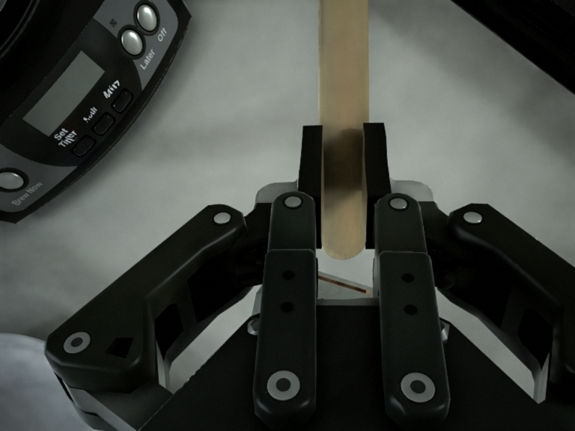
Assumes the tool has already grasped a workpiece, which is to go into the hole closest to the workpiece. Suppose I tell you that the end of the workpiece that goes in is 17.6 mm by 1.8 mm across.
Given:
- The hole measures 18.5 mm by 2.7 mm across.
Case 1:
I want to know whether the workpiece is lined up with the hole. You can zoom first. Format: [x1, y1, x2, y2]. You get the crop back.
[250, 70, 510, 330]
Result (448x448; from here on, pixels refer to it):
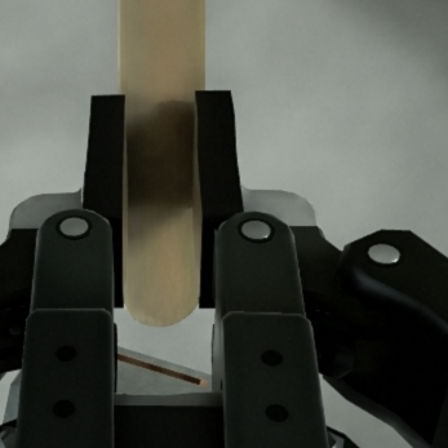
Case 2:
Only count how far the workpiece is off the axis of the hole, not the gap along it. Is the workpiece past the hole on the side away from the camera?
Yes
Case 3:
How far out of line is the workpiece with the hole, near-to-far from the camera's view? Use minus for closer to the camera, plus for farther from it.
+10.9 mm
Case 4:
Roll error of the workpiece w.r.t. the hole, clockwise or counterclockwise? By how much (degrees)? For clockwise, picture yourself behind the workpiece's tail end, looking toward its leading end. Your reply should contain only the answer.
24° counterclockwise
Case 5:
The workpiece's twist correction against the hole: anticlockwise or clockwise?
The twist correction is clockwise.
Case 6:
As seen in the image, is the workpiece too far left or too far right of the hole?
Too far left
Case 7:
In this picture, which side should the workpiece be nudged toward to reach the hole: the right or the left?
It should be nudged toward the right.
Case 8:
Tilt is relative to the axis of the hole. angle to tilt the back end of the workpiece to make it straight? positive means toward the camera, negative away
-6°
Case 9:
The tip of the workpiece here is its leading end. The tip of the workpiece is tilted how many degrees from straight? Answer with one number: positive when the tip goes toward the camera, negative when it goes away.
-6°
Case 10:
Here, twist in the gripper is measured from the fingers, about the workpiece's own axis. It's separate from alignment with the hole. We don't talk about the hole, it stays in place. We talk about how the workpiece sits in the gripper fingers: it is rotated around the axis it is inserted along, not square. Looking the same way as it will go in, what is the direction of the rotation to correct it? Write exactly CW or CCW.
CW
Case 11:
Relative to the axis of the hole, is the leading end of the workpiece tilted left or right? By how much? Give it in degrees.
13° right
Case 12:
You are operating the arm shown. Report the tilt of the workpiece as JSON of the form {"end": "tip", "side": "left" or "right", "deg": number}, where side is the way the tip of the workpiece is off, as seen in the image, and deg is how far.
{"end": "tip", "side": "right", "deg": 13}
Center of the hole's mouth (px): (157, 369)
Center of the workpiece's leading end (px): (162, 325)
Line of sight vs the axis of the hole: 62°
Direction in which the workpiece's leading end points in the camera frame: [0.04, 0.90, 0.44]
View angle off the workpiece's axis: 60°
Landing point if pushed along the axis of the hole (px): (157, 344)
